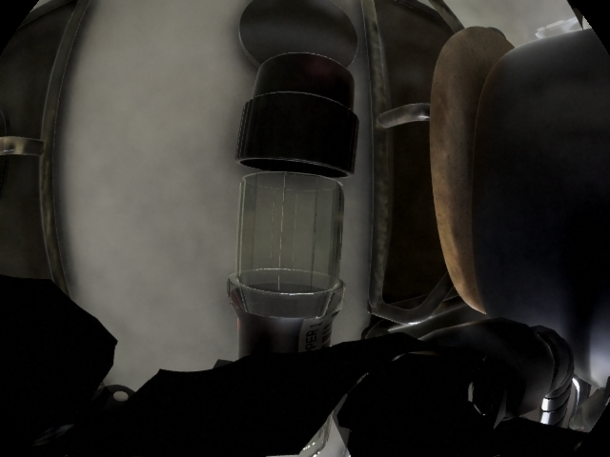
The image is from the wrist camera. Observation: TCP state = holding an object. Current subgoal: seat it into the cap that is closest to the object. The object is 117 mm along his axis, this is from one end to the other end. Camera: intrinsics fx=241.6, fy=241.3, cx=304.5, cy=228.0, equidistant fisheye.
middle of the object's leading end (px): [292, 182]
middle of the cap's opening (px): [293, 168]
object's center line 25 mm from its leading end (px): [288, 252]
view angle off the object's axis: 80°
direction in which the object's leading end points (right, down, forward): [0.06, -1.00, -0.01]
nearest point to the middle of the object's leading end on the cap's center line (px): [292, 182]
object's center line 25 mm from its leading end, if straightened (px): [284, 250]
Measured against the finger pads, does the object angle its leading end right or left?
left
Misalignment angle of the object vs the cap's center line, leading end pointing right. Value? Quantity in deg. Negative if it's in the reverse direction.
-3
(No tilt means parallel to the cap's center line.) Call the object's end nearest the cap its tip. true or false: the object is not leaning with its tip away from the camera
false
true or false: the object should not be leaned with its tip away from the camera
true
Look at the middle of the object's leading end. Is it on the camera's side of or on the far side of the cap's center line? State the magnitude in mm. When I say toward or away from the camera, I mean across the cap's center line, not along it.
Unclear from this view: somewhere between 5.0 mm to the camera's side and 8.0 mm to the far side. I'd look again from closer, or from another side.
